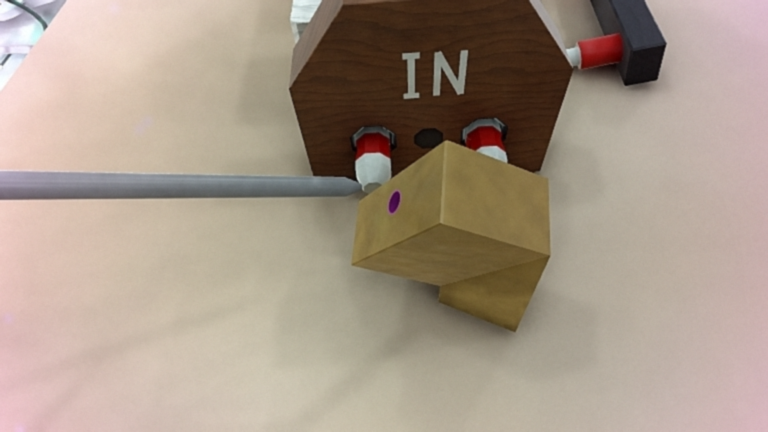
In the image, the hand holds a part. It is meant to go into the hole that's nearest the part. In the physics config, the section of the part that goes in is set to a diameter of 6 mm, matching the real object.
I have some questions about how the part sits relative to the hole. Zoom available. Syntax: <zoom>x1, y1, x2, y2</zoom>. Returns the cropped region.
<zoom>250, 80, 440, 270</zoom>
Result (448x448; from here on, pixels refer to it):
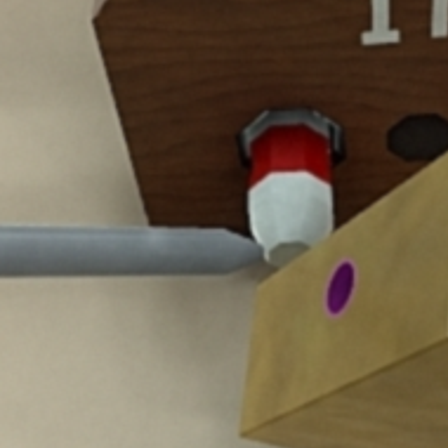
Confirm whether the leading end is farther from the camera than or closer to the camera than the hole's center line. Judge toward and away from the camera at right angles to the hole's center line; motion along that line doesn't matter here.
farther
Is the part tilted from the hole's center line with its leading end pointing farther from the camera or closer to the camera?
farther
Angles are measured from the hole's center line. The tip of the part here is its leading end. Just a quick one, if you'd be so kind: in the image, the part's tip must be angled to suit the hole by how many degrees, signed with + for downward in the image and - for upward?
+14°
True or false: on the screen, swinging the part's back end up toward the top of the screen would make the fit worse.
False
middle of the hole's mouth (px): [340, 288]
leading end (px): [261, 252]
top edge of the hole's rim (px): [348, 262]
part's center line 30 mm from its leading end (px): [42, 251]
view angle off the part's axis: 57 degrees
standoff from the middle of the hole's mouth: 8.9 mm
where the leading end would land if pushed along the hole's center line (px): [321, 271]
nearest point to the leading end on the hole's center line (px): [278, 269]
